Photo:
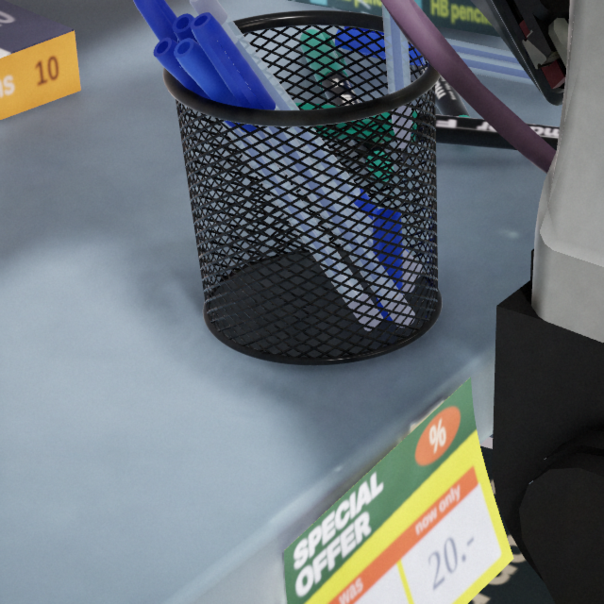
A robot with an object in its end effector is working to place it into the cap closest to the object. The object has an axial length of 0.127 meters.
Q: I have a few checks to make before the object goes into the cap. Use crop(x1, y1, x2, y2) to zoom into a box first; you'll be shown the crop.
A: crop(350, 100, 490, 240)
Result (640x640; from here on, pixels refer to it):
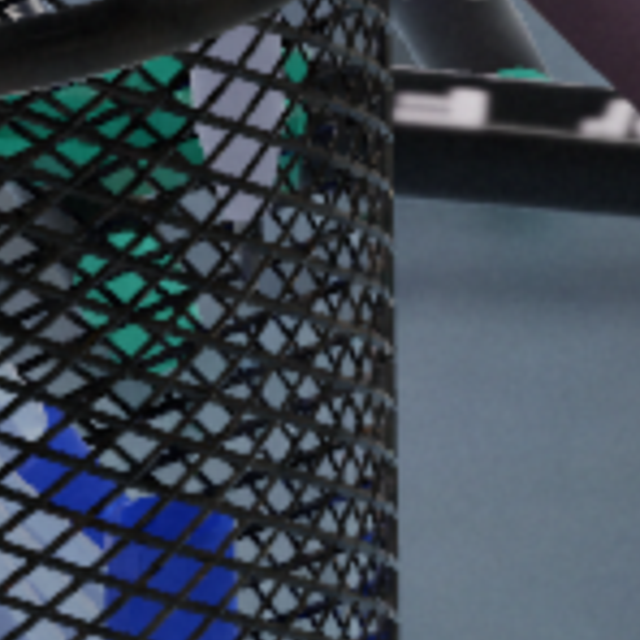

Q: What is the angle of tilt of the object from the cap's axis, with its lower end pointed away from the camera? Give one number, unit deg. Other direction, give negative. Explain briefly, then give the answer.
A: Lower end at (252, 290)
10 mm back along its center line: (243, 162)
If it were straight, that would be at (249, 163)
The difference has a component of 2.0 px away from the camera
At about 5.59 px/mm, that's 2.0 / 5.59 = 0.4 mm
Its rear end leans asin(0.4 / 10) = 2° that way, so its lower end points towards the camera
Answer: -2

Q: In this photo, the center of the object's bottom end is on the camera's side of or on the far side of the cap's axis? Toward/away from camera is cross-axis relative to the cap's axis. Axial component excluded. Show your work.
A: Lower end at (252, 290), cap at (169, 518)
Gap along the axis ≈ 16.3 mm
Pushed straight in, it lands at (258, 492)
Its miss has a component of 23.0 px away from the camera
Scale that way ≈ 5.91 px/mm
Offset = 23.0 / 5.91 = 3.9 mm
Answer: far side

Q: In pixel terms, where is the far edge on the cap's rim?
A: (169, 496)

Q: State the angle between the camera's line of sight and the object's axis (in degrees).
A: 68 deg

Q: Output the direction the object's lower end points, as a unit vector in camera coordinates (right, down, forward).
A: [0.09, 0.90, 0.43]
